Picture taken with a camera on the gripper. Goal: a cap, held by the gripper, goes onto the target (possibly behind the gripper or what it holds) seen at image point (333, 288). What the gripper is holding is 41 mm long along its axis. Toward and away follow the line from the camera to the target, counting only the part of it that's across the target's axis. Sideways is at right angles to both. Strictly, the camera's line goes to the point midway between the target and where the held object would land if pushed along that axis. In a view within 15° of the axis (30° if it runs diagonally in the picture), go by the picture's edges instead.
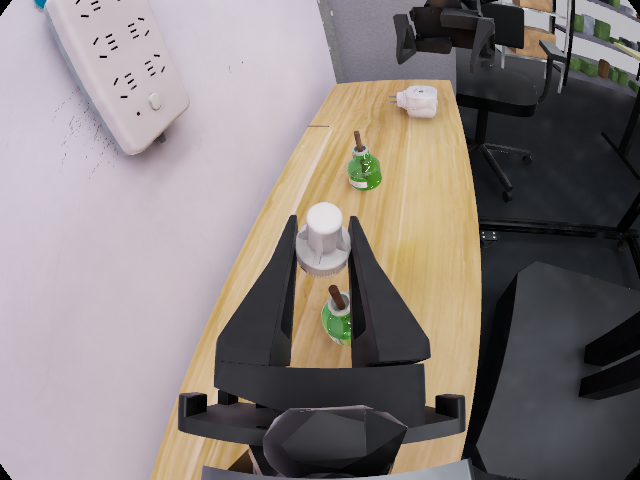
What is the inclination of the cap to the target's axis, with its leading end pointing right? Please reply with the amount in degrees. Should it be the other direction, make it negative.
-9
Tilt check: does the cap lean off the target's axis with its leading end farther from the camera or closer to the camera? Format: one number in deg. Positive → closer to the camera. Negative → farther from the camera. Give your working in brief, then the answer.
Leading end at [322, 252]
30 mm back along its center line: [324, 228]
If it were straight, that would be at [306, 216]
The difference has a component of 14.9 px closer to the camera
At about 1.59 px/mm, that's 14.9 / 1.59 = 9.4 mm
Its top leans asin(9.4 / 30) = 18° that way, so its leading end points farther from the camera
Final answer: -18
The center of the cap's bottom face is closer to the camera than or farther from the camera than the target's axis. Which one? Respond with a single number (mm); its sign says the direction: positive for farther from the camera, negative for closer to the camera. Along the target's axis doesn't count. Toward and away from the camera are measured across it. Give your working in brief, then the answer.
Leading end at [322, 252], target at [333, 288]
Gap along the axis ≈ 54.5 mm
Pushed straight on, it lands at [341, 294]
Its miss has a component of 8.3 px closer to the camera
Scale that way ≈ 1.21 px/mm
Offset = 8.3 / 1.21 = 6.9 mm
Final answer: -6.9
